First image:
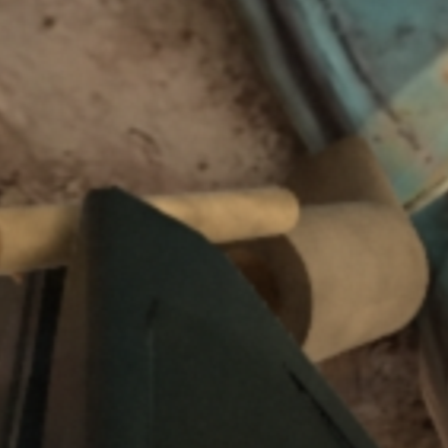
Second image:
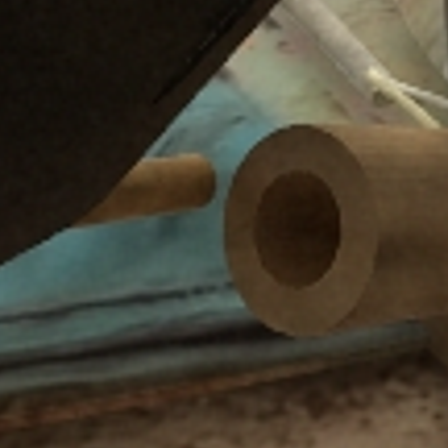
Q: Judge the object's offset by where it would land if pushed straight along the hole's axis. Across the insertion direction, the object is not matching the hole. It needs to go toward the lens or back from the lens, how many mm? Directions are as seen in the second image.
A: Toward the lens, 9.8 mm.

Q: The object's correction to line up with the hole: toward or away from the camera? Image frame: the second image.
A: Toward

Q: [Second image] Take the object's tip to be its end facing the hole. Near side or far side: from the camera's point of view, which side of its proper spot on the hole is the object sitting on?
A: Far side

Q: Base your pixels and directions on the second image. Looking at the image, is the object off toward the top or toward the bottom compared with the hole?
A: It's off toward the top of the image.

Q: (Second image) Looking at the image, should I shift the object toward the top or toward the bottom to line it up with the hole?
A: Shift it toward the bottom of the image.

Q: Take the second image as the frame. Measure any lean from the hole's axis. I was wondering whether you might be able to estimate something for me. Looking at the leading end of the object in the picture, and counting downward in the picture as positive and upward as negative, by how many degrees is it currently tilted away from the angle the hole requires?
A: -5°
